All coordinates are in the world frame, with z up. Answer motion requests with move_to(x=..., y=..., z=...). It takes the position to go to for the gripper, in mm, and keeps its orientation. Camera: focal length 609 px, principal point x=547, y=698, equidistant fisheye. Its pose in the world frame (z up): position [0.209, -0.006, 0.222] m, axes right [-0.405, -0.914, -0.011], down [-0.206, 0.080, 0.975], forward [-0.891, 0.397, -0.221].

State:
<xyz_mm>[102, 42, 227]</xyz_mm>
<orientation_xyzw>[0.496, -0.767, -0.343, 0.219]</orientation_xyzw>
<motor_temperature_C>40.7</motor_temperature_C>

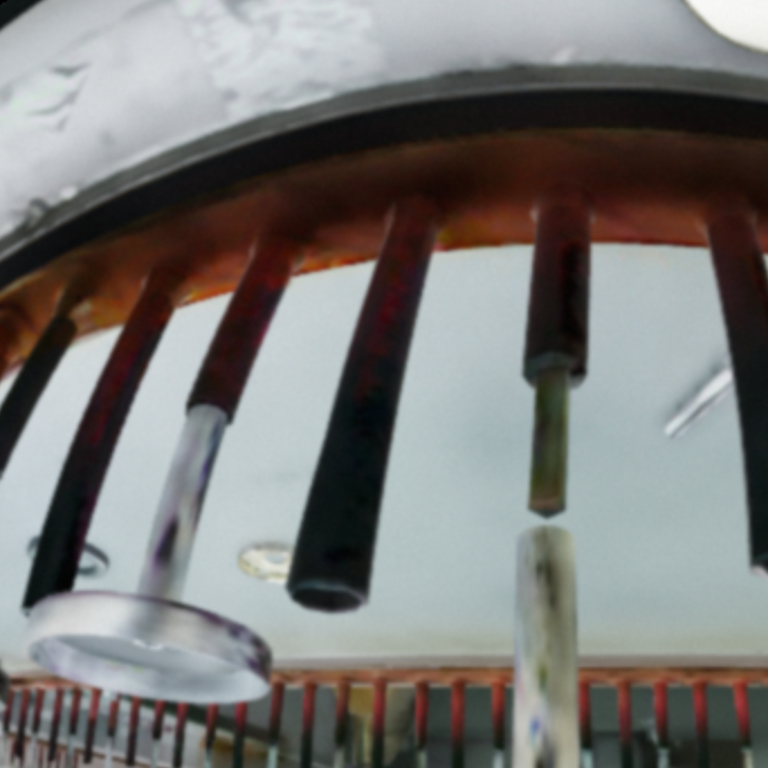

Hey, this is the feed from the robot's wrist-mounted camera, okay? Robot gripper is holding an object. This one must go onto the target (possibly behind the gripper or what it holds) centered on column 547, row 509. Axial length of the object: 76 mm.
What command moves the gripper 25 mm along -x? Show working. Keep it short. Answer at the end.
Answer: Now at [102, 42, 227]
Move by [-25, 0, 0]
x: 102 - 25 = 77
y: 42 + 0 = 42
z: 227 + 0 = 227
Final answer: move_to(x=77, y=42, z=227)
